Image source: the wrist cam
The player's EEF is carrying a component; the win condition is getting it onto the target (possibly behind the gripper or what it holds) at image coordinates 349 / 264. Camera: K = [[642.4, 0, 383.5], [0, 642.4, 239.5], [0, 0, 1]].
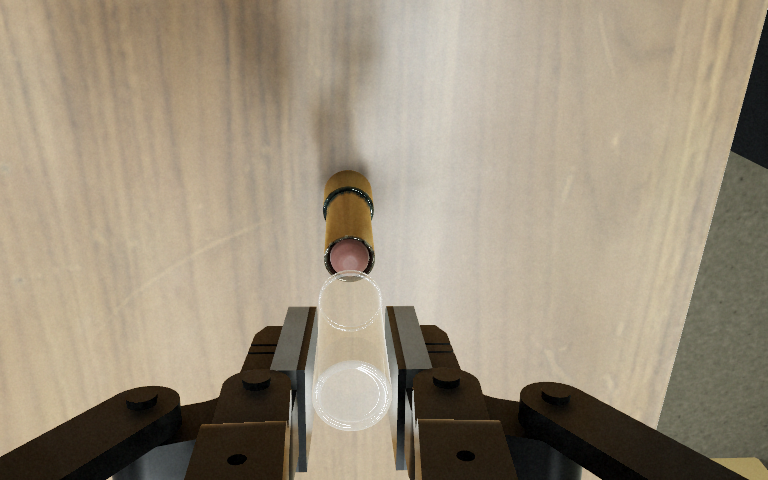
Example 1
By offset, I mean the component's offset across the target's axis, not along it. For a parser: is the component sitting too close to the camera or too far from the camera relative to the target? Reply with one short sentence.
It is too far from the camera.
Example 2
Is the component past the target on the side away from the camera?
Yes
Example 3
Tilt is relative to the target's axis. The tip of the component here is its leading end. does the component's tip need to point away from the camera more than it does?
no
